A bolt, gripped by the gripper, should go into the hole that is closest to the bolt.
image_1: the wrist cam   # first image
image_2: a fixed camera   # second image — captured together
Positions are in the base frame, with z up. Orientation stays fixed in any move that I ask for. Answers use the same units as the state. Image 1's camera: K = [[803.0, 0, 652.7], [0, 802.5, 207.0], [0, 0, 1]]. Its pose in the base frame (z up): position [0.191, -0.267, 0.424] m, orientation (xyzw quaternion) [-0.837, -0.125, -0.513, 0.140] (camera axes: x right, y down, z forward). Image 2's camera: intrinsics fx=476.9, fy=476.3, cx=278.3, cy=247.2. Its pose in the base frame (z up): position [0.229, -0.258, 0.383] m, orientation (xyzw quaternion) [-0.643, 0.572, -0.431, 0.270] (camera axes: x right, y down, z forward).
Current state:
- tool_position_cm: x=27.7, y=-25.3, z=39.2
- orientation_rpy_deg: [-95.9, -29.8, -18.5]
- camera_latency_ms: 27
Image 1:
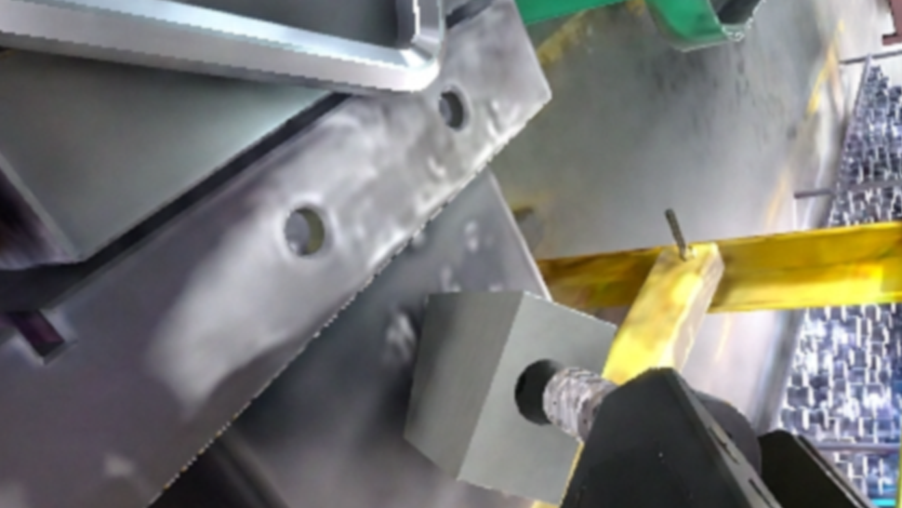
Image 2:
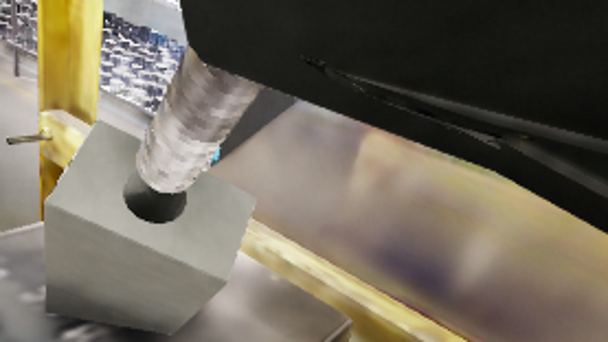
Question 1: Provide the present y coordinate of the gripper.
-25.3
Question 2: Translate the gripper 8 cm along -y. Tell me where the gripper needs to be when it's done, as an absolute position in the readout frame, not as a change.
x=27.7, y=-33.3, z=39.2
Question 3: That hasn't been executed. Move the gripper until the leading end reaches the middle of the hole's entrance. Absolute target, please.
x=27.8, y=-25.2, z=38.6
